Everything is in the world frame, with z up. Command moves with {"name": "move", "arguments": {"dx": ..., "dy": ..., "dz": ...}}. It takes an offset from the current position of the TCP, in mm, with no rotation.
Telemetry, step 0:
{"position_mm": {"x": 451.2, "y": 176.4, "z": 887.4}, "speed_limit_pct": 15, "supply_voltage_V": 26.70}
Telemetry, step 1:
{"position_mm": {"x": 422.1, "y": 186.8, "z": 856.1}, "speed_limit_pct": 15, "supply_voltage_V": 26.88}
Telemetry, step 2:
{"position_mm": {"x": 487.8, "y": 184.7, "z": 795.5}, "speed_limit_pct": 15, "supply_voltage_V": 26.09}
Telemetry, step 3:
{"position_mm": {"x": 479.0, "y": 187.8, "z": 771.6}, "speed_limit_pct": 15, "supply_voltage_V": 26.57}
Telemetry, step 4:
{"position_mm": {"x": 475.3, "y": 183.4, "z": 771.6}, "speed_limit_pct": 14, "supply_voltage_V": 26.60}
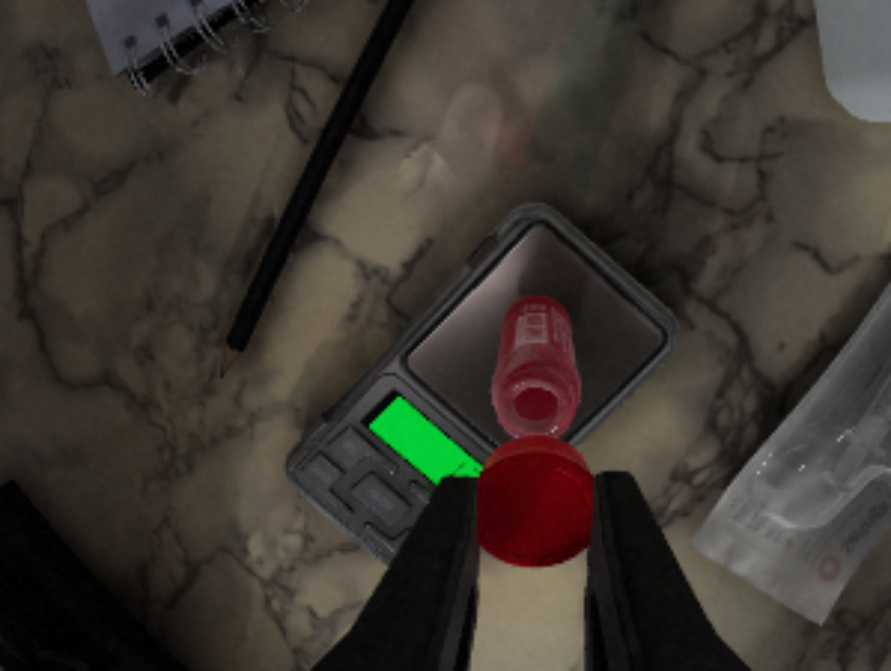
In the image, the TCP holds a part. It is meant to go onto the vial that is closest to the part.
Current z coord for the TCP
771.6
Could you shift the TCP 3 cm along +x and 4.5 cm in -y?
{"name": "move", "arguments": {"dx": 30.0, "dy": -45.0, "dz": 0.0}}
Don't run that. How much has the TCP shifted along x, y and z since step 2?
{"x": -12.5, "y": -1.3, "z": -23.9}
